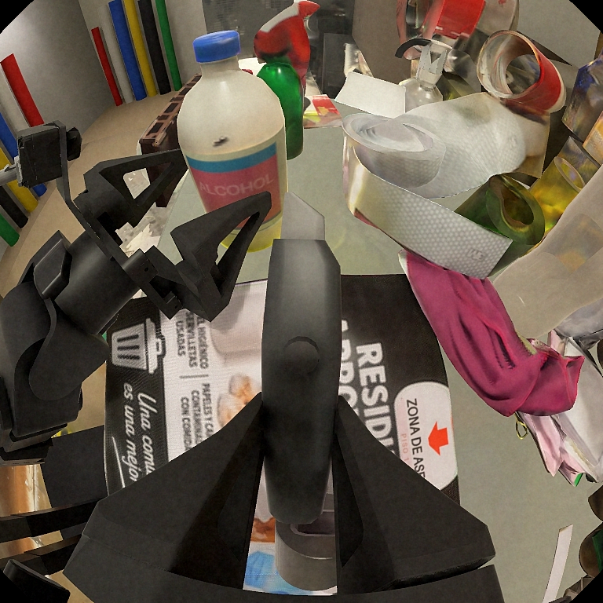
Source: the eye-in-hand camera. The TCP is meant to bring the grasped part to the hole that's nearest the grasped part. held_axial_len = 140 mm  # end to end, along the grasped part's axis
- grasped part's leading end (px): (295, 516)
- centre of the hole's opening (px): (321, 522)
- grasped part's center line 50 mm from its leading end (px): (298, 439)
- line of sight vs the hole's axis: 37 degrees
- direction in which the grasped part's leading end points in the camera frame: [-0.04, 0.99, 0.13]
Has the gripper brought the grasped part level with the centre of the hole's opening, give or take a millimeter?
no
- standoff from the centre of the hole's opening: 9 mm
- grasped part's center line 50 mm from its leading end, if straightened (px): (301, 439)
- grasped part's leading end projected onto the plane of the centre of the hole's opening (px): (294, 526)
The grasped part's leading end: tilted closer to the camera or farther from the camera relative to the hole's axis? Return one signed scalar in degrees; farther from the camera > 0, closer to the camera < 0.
0
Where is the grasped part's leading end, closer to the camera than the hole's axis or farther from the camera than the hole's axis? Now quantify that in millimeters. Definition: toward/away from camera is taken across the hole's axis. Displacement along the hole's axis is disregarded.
closer, 5 mm
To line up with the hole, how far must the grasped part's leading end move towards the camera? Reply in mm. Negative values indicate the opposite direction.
-5
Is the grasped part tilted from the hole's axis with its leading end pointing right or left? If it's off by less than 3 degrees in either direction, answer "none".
none
